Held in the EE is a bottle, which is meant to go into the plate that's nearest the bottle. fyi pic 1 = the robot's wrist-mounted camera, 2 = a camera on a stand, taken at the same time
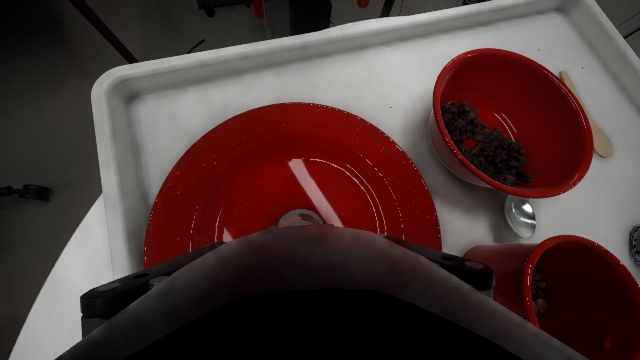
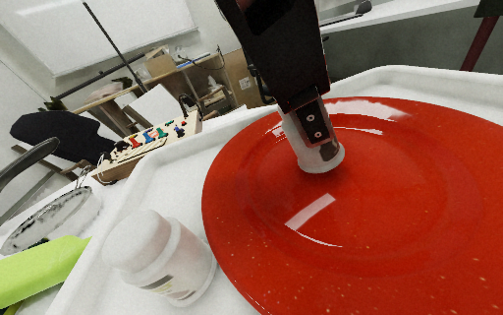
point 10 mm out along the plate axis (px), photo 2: x=324, y=154
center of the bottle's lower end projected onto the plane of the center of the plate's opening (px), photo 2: x=319, y=160
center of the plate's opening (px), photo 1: x=302, y=230

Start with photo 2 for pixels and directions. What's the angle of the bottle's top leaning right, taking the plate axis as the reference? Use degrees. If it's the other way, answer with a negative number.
-16

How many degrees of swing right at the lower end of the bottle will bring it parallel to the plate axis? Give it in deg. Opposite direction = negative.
-16
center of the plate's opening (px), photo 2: x=323, y=161
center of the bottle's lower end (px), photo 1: x=300, y=233
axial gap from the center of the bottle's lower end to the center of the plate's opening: 5.9 mm
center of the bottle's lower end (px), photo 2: x=319, y=156
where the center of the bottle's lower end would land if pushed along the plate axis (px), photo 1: x=300, y=234
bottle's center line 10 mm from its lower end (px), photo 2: x=316, y=149
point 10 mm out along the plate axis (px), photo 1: x=303, y=229

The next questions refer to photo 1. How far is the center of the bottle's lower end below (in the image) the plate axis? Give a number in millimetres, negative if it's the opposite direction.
3.5

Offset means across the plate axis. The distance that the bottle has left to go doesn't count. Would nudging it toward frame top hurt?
No
